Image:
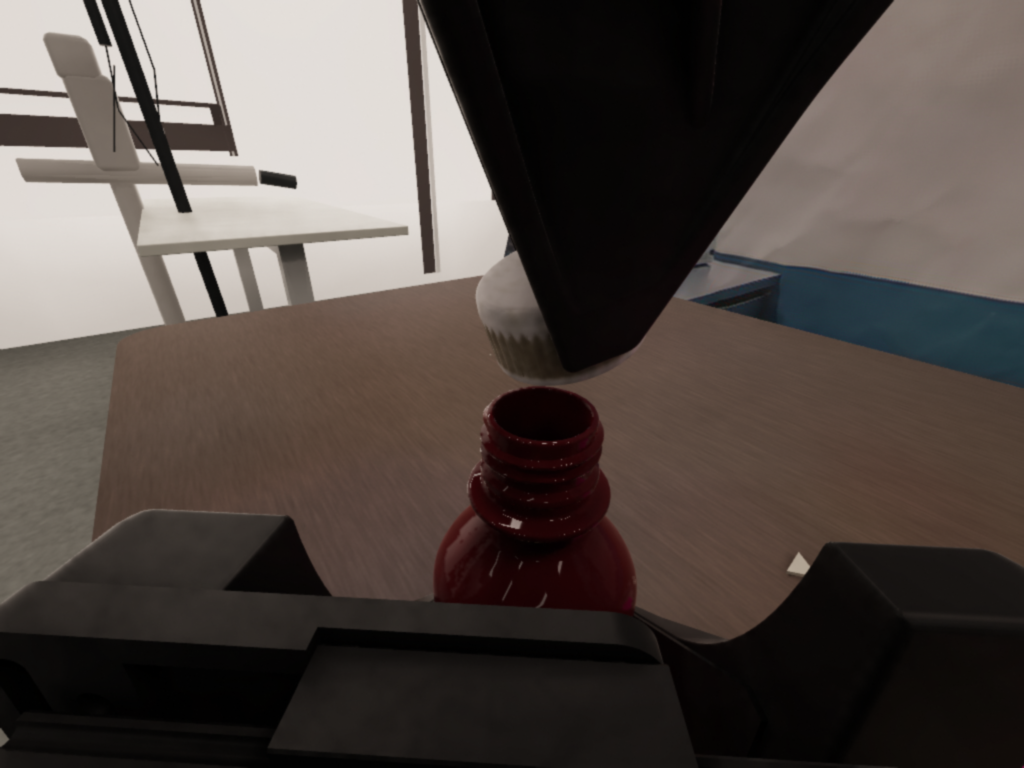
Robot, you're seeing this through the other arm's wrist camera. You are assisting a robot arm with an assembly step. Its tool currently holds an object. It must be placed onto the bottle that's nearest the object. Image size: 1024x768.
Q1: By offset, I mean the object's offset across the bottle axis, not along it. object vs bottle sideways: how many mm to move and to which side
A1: 4 mm, left
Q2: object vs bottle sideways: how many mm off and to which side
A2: 4 mm, right
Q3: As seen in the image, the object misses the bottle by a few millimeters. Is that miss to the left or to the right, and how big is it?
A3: To the right, 4 mm
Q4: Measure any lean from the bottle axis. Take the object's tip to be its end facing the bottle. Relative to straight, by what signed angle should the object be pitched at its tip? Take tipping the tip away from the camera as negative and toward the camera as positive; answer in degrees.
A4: +13.7°
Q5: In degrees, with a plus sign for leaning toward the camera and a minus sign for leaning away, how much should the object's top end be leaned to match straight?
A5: -13.7°
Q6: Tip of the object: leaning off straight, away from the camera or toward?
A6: Away
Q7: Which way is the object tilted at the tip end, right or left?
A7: Right
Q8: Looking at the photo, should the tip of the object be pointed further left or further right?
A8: It should be pointed further left.
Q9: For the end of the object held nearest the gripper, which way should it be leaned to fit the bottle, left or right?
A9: right
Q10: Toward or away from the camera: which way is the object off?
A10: Away from the camera
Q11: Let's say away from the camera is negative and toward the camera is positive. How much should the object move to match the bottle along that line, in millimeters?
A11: +1 mm
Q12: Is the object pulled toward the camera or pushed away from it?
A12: pushed
